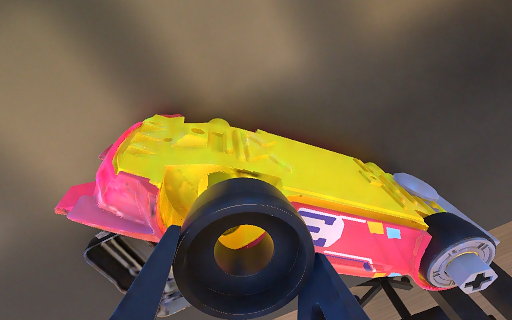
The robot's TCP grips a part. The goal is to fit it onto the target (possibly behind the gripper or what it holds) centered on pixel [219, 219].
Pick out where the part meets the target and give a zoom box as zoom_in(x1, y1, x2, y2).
zoom_in(170, 140, 330, 300)
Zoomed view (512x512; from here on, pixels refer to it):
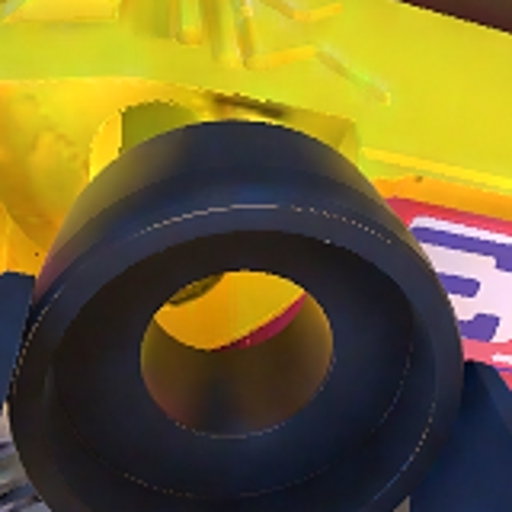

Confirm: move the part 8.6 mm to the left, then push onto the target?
No. Tilt the part's tail end 8.9° away from the viewer, pivoting on its leading end. Then make that move, and push it straight on.
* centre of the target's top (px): [159, 254]
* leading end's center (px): [227, 278]
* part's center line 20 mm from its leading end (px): [242, 385]
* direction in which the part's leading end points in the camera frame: [-0.13, -0.32, 0.94]
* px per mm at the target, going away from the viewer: 5.9
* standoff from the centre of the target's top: 5.9 mm
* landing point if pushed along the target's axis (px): [223, 248]
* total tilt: 8.9°
